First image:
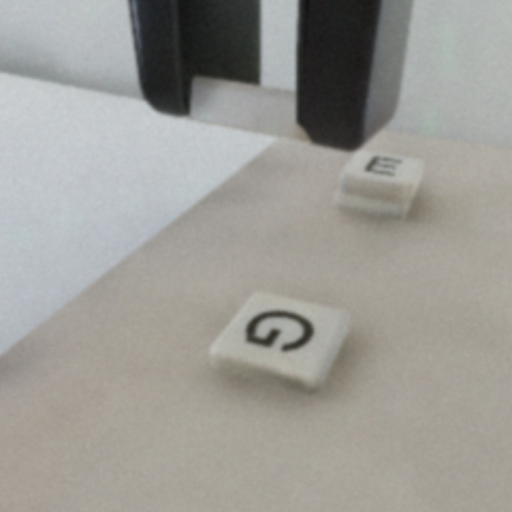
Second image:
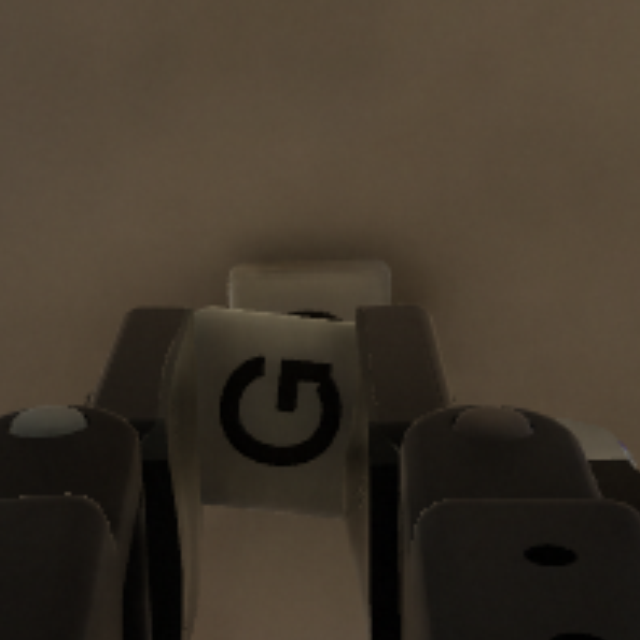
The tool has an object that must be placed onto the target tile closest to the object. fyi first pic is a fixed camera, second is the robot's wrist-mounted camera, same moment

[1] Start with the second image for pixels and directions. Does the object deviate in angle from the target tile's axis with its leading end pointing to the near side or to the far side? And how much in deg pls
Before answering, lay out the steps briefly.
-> If it were straight, the object would be seen about 24° from end-on
It's seen about 5° from end-on
Its back end leans 24 - 5 = 19° to the near side, so its leading end points to the far side
Final answer: far side, 19°
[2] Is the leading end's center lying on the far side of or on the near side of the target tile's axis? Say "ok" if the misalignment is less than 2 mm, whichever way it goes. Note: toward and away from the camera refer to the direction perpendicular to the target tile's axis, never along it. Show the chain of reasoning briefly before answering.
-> The second image: leading end at (281, 411), target tile at (311, 348)
The first image: leading end at (275, 135), target tile at (282, 328)
Let g be the gap along the axis, d the offset away from the second image's camera, and s the offset to the right in the second image
s ≈ -2.8 mm
In the second image it looks 6.4 mm out along the axis: 0.36 g + 0.93 d + 0.02 s = 6.4
In the first image it looks 26.7 mm out along the axis: 0.78 g - 0.55 d - 0.3 s = 26.7
Solving: g = 29.9 mm, d = -4.6 mm
Final answer: near side
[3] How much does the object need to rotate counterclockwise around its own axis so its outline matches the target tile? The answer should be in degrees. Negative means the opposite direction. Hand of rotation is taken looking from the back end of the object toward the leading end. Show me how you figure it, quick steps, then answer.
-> Across its leading end, its midline runs from (185, 400) to (377, 422)
Matched to the target tile, that would run from (185, 414) to (378, 408)
So it's rolled about 8° clockwise
Final answer: 8
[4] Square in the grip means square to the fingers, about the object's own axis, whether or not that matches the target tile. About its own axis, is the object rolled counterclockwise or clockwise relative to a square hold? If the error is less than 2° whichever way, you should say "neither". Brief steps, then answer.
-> Across its leading end, its midline runs from (185, 400) to (377, 422)
Square in the fingers, that would run from (185, 413) to (378, 410)
So it's rolled about 8° clockwise
Final answer: clockwise
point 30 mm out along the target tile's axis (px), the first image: (277, 147)
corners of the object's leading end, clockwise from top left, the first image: (172, 117), (254, 130), (363, 151), (304, 142)
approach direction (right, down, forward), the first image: [-0.04, 0.74, 0.67]
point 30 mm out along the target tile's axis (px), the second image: (307, 455)
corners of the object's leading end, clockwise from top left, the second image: (196, 304), (389, 327), (365, 516), (176, 495)
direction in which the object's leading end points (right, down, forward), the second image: [0.00, -0.14, 0.99]
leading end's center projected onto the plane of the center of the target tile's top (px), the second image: (289, 311)
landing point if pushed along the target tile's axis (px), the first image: (280, 310)
